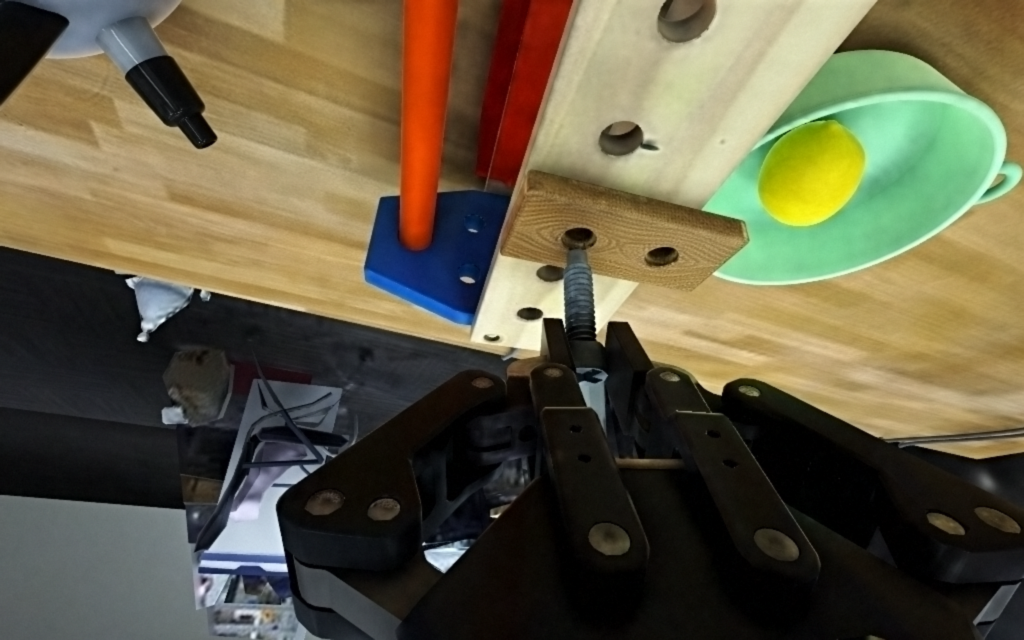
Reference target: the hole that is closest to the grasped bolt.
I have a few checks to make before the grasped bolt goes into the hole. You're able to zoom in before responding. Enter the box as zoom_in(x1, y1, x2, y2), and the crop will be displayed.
zoom_in(500, 180, 660, 340)
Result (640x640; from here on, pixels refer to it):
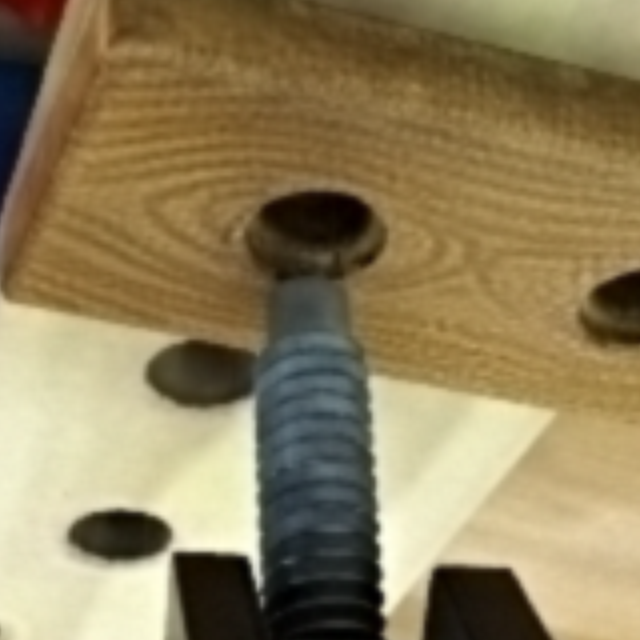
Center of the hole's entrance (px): (313, 238)
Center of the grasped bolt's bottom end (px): (307, 298)
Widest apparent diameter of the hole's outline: 138 px
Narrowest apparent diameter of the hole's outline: 85 px
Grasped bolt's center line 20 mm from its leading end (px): (315, 470)
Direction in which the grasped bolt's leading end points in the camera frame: [0.02, -0.88, 0.48]
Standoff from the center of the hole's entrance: 2.0 mm
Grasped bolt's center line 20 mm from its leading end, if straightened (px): (312, 470)
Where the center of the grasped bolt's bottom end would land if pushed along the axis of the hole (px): (306, 281)
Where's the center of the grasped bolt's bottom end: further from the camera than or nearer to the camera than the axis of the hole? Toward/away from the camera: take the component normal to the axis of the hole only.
Further
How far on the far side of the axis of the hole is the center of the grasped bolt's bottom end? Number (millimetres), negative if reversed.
6.9
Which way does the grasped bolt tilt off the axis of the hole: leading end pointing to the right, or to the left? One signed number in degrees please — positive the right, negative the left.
-1
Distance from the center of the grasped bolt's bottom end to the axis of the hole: 7.0 mm
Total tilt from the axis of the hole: 1°
